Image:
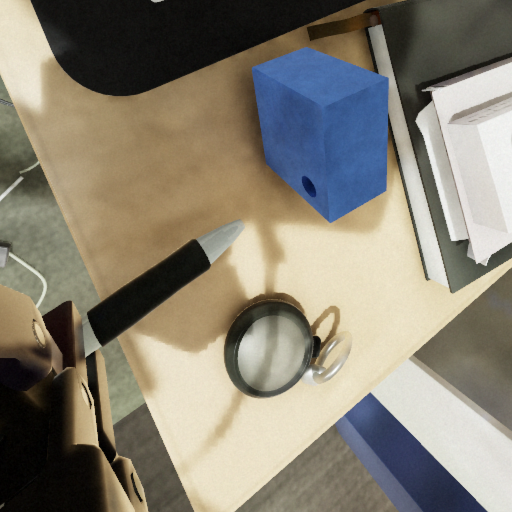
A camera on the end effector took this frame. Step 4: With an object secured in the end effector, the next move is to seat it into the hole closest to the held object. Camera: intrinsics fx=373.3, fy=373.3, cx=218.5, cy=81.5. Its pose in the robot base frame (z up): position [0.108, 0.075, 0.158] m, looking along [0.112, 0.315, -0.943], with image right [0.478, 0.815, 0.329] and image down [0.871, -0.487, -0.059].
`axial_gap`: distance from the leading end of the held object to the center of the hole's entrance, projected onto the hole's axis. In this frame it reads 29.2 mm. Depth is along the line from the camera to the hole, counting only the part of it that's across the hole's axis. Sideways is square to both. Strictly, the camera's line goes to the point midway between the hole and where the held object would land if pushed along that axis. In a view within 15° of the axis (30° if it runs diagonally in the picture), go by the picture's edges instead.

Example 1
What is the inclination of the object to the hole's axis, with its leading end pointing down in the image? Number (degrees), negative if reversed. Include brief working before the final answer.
Leading end at x=242, y=223
50 mm back along its center line: x=112, y=317
If it were straight, that would be at x=104, y=296
The difference has a component of 22.7 px down in the image
At about 3.53 px/mm, that's 22.7 / 3.53 = 6.4 mm
Its rear end leans asin(6.4 / 50) = 7° that way, so its leading end points up in the image
=> -7

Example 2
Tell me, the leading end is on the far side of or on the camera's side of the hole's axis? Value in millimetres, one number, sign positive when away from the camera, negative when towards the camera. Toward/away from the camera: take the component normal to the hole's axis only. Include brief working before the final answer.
Leading end at x=242, y=223, hole at x=308, y=186
Gap along the axis ≈ 29.2 mm
Pushed straight in, it lands at x=308, y=188
Its miss has a component of 1.6 px away from the camera
Scale that way ≈ 1.1 px/mm
Offset = 1.6 / 1.1 = 1.5 mm
=> +1.5

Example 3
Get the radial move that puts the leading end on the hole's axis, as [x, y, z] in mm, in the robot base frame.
[-1.1, 0.2, 1.1]

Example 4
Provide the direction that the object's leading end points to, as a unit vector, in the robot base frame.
[0.06, 1.00, -0.07]

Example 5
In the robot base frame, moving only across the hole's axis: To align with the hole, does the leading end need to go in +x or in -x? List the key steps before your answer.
Move down in the image ≈ -0.5 mm, along [0.90, -0.16, 0.42]
Move away from the camera ≈ -1.5 mm, along [0.41, -0.07, -0.91]
x: -0.5 × 0.9 + -1.5 × 0.41 = -1.1 mm
=> -x

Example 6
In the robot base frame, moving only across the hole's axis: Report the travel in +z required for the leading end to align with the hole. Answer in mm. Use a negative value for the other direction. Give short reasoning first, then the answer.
Move down in the image ≈ -0.5 mm, along [0.90, -0.16, 0.42]
Move away from the camera ≈ -1.5 mm, along [0.41, -0.07, -0.91]
z: -0.5 × 0.42 + -1.5 × -0.91 = 1.2 mm
=> +1.2

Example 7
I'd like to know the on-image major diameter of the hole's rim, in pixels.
24 px

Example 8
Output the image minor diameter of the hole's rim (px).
10 px

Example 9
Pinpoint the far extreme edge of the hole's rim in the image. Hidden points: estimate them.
x=304, y=188

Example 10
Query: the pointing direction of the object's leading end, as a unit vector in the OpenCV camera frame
[0.82, -0.43, 0.39]
